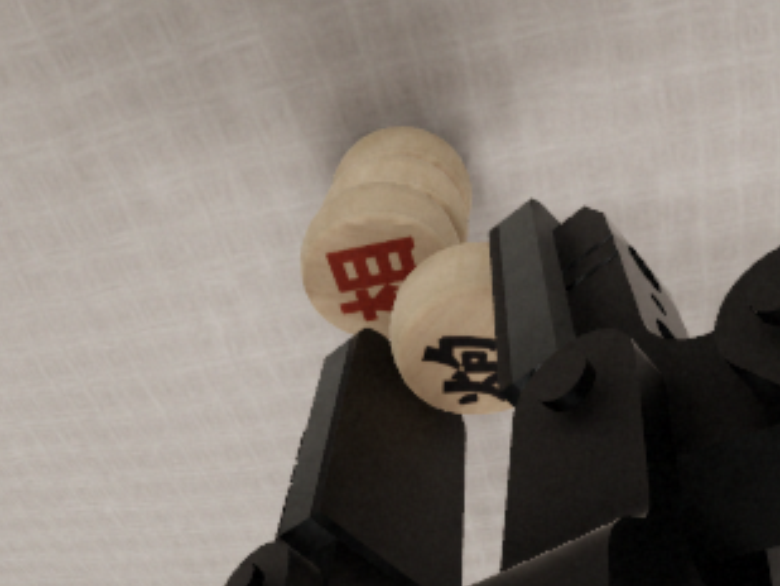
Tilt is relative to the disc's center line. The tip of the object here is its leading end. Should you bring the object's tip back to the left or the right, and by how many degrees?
The right, 4°

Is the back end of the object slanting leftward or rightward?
It slants rightward.

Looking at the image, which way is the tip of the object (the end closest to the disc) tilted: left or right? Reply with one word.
left

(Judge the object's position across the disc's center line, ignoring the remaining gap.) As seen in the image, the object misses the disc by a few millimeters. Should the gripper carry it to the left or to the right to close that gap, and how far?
To the left, 14.0 mm

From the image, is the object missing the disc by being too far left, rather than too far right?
No

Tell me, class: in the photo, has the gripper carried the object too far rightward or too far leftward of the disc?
It has carried it too far rightward.

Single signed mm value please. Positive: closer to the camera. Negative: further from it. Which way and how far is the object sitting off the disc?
0.7
